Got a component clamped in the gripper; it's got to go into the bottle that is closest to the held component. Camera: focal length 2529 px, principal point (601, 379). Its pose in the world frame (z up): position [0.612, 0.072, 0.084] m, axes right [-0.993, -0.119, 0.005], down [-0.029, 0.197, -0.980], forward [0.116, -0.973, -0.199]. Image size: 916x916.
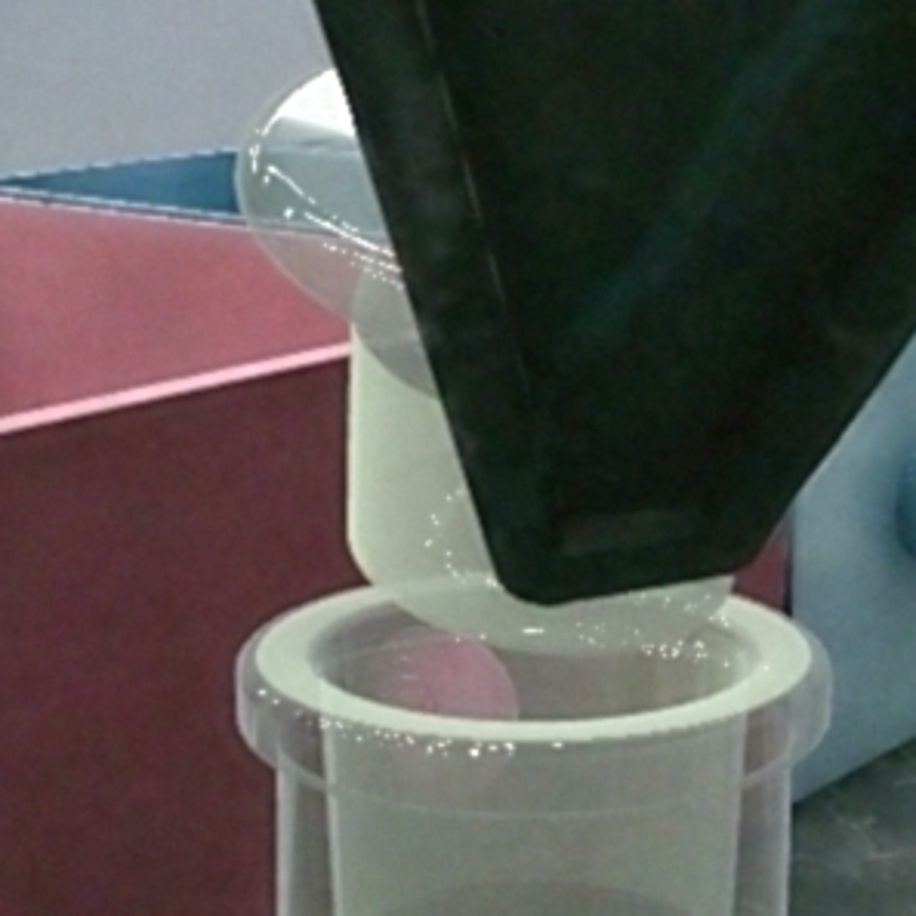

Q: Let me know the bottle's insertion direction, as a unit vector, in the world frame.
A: [0.00, 0.00, -1.00]
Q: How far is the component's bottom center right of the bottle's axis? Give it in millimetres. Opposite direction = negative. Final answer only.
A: 0.4
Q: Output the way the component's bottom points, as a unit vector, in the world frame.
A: [0.16, -0.27, -0.95]
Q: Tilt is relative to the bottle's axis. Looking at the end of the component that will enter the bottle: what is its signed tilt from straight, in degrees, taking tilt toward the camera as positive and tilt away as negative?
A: -17°
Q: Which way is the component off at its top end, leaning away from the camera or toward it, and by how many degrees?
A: Toward the camera, 17°
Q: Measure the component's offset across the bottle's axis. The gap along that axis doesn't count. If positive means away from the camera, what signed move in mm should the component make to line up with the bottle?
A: -2.0 mm
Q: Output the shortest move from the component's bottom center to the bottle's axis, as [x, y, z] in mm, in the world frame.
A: [0.1, 2.0, 0.0]
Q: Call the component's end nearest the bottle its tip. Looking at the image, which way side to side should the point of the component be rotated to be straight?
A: Right
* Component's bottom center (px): (542, 543)
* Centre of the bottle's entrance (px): (535, 648)
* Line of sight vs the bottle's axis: 72°
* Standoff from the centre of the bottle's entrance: 5.6 mm
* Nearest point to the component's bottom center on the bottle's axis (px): (535, 552)
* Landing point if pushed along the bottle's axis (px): (542, 638)
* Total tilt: 18°
